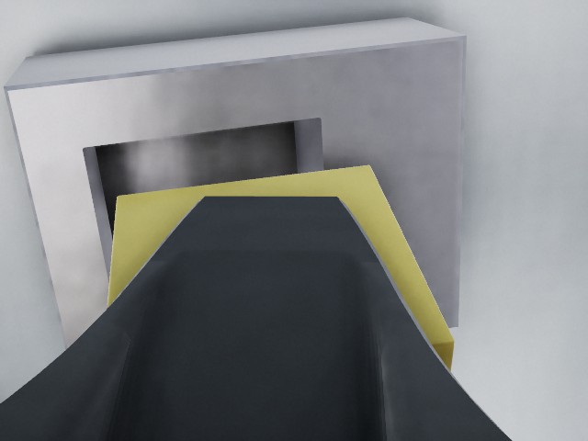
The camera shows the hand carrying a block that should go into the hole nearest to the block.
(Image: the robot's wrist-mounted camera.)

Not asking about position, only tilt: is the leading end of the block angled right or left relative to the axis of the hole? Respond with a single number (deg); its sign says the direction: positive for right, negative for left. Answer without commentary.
7

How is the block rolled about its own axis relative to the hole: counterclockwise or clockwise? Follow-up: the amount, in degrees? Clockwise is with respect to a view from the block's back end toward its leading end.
1° counterclockwise

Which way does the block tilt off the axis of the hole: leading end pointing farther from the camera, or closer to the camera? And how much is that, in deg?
11° closer

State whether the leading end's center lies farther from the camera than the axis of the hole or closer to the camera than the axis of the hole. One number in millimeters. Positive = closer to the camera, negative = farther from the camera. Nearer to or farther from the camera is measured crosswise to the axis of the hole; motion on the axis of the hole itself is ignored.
-4

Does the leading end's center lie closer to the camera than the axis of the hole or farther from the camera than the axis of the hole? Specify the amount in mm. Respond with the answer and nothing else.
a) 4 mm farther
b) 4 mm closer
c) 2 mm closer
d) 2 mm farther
a
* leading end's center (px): (255, 276)
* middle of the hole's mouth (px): (218, 239)
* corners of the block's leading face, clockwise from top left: (116, 194), (370, 163), (366, 340), (157, 371)
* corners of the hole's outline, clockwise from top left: (82, 147), (320, 117), (331, 316), (122, 353)
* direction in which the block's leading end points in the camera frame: [-0.16, -0.57, 0.81]
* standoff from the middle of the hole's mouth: 10 mm
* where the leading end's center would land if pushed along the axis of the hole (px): (246, 252)
